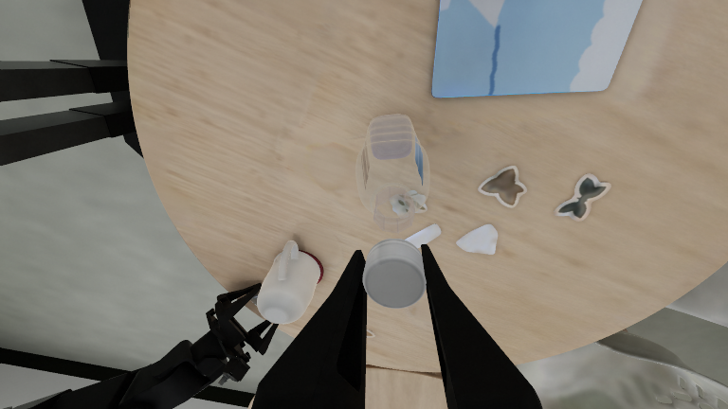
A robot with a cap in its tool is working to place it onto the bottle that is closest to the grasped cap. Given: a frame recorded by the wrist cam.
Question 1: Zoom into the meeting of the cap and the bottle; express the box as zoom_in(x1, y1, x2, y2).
zoom_in(330, 160, 490, 320)
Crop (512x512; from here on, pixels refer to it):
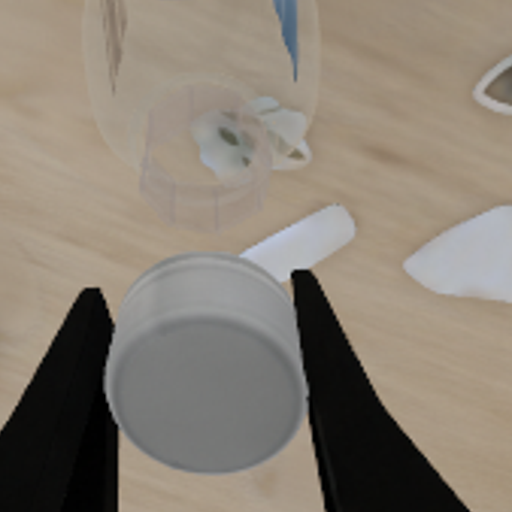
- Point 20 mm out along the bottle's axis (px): (206, 238)

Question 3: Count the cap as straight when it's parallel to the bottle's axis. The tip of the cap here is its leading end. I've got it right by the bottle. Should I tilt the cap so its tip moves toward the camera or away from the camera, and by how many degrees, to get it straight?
Tip toward the camera, 8°

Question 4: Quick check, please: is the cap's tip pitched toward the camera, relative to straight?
No
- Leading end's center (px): (207, 323)
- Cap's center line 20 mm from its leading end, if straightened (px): (209, 407)
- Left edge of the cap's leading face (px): (121, 322)
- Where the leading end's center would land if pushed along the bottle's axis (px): (205, 243)
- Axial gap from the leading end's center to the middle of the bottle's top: 25 mm
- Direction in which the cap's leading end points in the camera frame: [0.13, -0.35, 0.93]

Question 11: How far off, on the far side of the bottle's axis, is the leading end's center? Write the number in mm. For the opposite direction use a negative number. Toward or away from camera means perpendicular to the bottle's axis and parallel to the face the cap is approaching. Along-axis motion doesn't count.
15

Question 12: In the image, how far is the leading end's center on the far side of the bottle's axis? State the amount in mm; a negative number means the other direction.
15
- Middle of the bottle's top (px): (204, 179)
